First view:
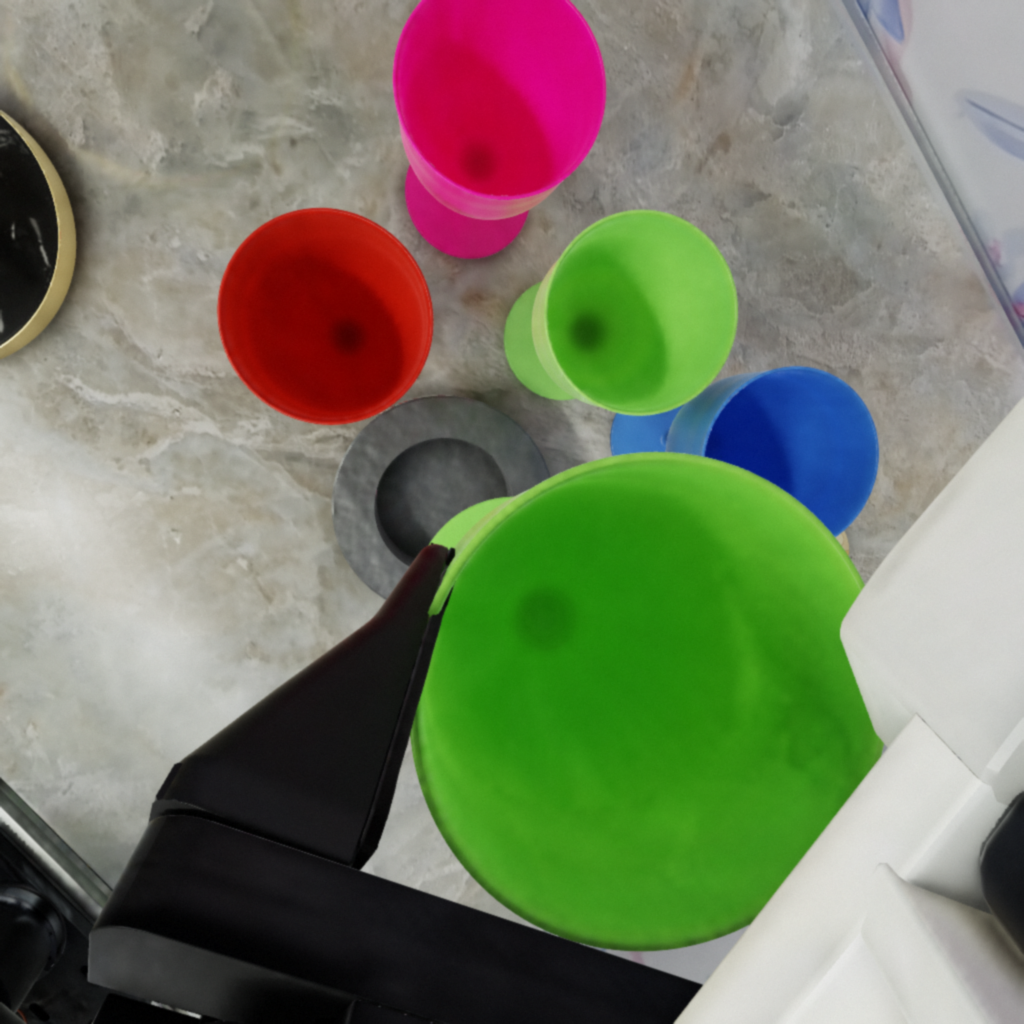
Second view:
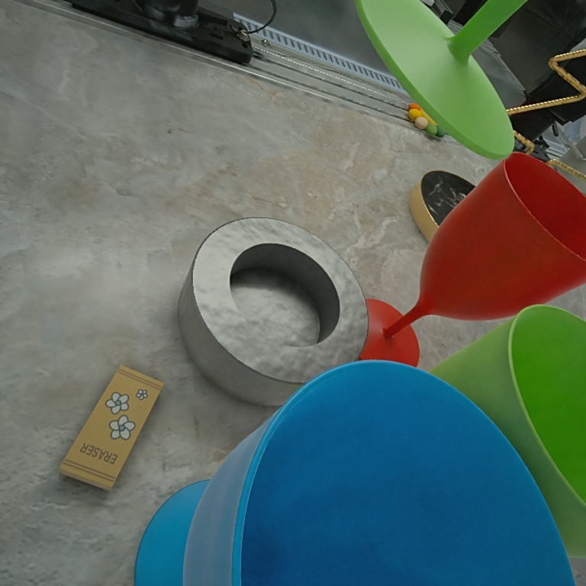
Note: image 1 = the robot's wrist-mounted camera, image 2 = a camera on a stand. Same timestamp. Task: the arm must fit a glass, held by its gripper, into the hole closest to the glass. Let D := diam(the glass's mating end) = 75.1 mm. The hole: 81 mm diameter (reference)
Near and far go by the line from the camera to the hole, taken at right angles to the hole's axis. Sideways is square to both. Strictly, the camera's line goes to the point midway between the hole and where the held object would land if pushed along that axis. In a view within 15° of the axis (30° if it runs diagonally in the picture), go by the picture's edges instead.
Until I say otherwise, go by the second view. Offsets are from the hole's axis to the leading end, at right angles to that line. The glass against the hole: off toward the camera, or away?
toward the camera

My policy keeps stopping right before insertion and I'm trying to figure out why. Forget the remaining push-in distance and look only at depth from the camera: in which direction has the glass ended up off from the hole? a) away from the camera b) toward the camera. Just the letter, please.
b

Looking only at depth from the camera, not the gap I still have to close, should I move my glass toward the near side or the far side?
Toward the far side.

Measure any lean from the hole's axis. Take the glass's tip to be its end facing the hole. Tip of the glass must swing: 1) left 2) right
2

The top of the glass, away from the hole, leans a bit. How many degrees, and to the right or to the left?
9° to the right

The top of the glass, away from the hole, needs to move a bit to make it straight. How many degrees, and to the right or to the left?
9° to the left

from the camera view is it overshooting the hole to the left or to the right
to the left

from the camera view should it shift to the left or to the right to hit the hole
to the right
